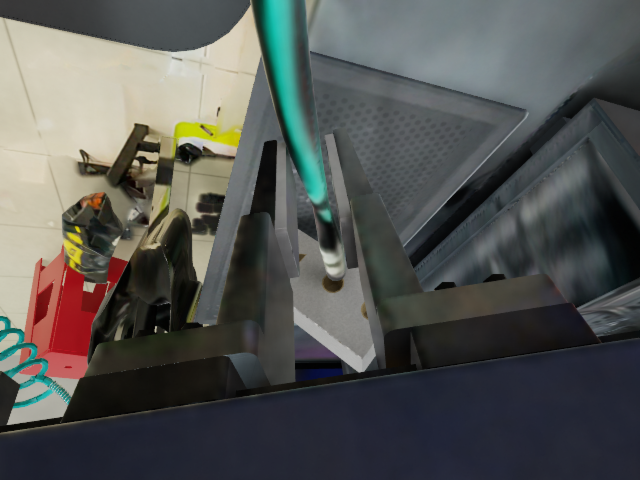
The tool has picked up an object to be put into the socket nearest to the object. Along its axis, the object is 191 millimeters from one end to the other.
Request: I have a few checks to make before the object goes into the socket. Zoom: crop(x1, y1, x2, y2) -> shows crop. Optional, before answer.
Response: crop(290, 220, 390, 320)
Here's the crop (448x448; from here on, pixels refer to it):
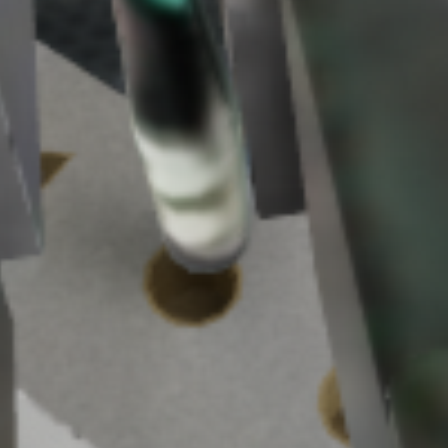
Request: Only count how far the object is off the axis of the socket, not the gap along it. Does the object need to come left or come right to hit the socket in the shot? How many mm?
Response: Left, 2.5 mm
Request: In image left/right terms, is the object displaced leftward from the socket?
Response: No
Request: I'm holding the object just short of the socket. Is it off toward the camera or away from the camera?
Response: It's off toward the camera.
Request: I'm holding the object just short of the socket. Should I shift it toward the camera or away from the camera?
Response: I should shift it away from the camera.
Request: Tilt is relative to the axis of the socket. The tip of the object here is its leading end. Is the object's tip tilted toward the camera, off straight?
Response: No.
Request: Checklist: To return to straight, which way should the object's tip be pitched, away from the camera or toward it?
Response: The tip should be pitched 1.7° toward the camera.
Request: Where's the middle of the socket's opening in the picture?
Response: (192, 281)
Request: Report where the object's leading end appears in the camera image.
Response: (207, 233)
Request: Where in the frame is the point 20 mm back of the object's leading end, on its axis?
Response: (195, 159)
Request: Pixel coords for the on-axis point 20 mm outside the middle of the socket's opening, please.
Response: (184, 211)
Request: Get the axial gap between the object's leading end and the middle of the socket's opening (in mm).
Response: 18.8
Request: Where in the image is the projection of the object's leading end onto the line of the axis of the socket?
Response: (184, 216)
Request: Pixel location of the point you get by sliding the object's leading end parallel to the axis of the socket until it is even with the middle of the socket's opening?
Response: (213, 298)
